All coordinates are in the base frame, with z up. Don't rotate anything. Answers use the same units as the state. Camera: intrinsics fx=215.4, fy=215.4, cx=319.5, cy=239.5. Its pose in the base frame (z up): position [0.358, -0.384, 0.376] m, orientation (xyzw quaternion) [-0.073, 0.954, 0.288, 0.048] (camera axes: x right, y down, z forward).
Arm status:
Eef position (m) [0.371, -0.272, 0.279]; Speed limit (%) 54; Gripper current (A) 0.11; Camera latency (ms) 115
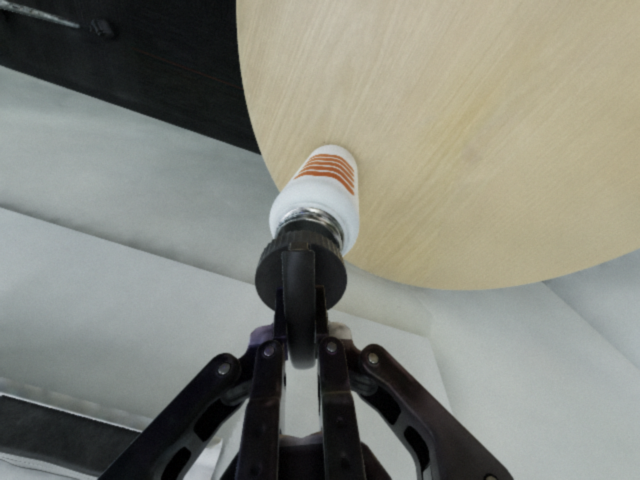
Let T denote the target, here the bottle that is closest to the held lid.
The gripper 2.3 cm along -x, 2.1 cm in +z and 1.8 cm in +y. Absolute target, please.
[0.348, -0.254, 0.300]
